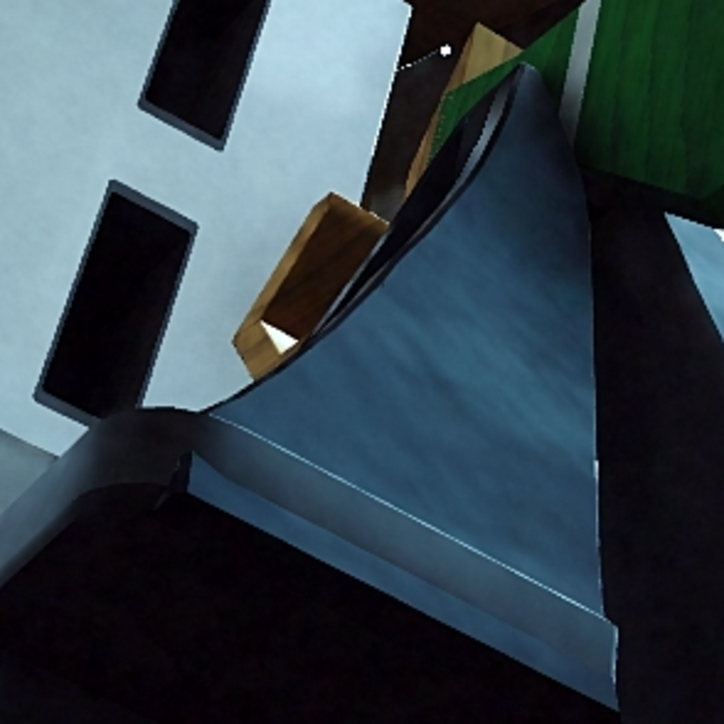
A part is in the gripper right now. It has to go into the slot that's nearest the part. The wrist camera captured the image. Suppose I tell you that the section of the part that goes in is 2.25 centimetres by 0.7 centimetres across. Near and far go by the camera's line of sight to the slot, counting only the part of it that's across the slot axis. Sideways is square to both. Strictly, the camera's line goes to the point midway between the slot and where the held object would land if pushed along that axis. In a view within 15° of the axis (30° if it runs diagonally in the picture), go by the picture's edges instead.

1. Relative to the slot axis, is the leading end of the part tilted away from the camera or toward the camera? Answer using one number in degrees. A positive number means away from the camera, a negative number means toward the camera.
-1

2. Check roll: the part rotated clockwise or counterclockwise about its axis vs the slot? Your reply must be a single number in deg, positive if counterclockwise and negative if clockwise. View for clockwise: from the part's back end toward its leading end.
0

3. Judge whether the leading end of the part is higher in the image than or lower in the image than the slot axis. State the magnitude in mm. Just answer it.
12.8 mm lower

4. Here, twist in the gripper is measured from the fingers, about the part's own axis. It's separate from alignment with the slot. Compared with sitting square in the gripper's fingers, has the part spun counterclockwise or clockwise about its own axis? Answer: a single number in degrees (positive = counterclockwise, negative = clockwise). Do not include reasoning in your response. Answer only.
1

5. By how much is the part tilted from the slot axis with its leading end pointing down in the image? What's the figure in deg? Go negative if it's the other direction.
-1
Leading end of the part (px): (260, 356)
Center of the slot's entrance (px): (119, 308)
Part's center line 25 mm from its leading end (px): (403, 252)
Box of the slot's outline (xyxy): [40, 190, 191, 432]
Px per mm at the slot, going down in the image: 9.6
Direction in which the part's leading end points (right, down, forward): [-0.51, 0.42, 0.75]
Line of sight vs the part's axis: 38 deg
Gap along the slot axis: 17.1 mm
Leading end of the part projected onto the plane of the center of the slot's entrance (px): (182, 417)
